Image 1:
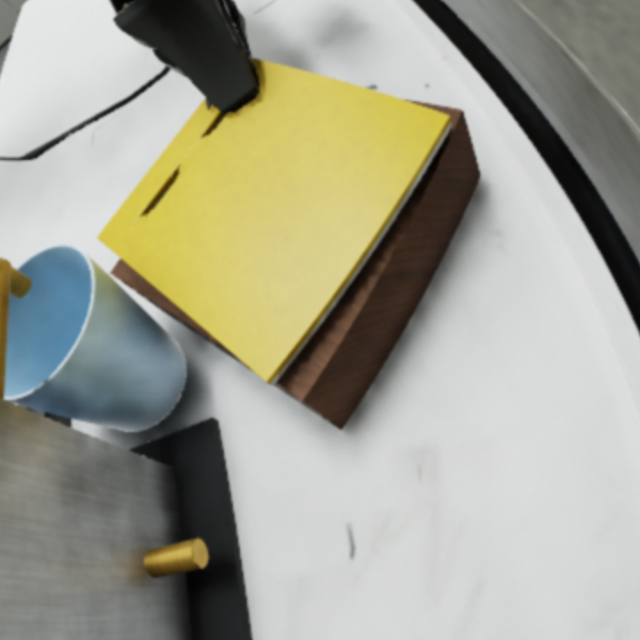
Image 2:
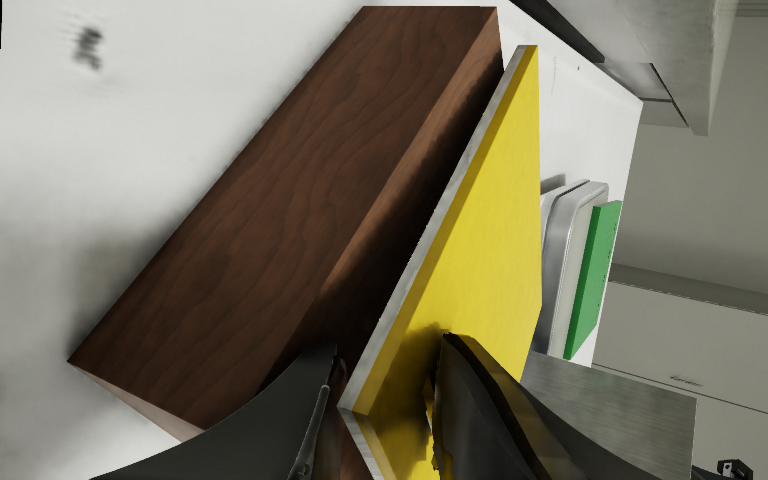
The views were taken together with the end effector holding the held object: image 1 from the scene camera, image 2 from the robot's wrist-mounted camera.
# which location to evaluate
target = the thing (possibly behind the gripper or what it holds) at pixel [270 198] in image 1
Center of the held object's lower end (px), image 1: [260, 189]
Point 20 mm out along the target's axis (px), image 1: [248, 171]
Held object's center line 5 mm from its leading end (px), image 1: [255, 183]
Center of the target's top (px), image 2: [447, 321]
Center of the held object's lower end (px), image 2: [475, 330]
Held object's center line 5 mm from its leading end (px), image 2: [491, 334]
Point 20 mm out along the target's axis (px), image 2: [510, 339]
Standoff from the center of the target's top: 8.9 mm
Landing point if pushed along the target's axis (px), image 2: [448, 322]
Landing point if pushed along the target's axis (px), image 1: [270, 201]
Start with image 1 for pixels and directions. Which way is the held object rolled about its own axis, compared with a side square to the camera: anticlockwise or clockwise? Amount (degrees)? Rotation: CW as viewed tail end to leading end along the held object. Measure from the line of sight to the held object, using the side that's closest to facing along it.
Anticlockwise, 20°
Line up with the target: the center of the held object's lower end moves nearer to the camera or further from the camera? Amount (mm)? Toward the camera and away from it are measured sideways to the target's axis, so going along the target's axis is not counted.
Further, 0.8 mm
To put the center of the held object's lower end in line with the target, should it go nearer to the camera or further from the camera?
Further
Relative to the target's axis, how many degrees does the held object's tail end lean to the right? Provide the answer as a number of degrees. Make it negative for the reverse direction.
1
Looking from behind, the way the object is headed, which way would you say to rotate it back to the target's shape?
Counterclockwise.
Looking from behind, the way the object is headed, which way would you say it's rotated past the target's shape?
Clockwise.
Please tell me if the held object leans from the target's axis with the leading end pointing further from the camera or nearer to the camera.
Further
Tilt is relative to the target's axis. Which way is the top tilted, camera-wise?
Toward the camera.
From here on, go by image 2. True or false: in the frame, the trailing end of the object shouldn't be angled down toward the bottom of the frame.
False
